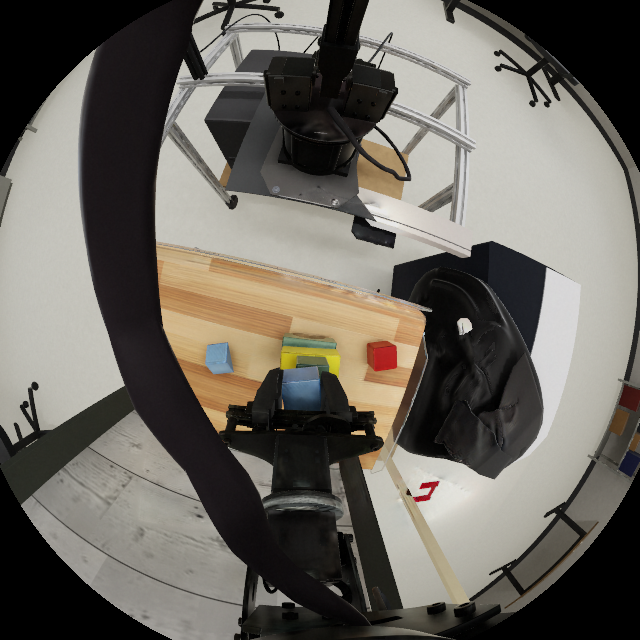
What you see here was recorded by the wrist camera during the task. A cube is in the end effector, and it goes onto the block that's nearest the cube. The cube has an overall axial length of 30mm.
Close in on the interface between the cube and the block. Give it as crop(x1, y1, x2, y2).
crop(250, 340, 350, 440)
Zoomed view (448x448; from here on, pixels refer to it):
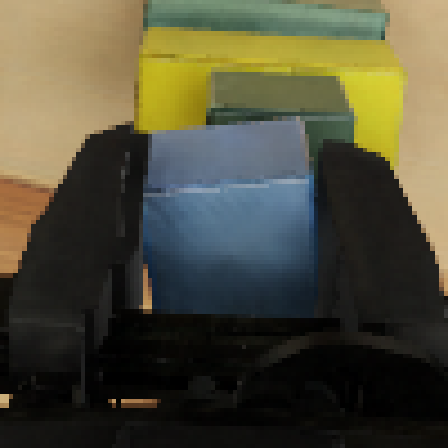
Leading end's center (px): (232, 193)
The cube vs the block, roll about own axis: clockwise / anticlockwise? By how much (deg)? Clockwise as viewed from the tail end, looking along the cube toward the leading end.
9.0 degrees anticlockwise
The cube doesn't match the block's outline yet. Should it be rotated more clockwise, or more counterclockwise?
It should be rotated more clockwise.
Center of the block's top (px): (277, 181)
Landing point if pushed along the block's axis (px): (231, 182)
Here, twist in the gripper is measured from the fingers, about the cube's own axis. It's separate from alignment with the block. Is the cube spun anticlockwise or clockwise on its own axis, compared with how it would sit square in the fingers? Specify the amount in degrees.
8.8 degrees anticlockwise
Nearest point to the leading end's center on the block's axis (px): (279, 192)
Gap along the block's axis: 5.8 mm
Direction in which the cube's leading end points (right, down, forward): [-0.08, -0.13, 0.99]
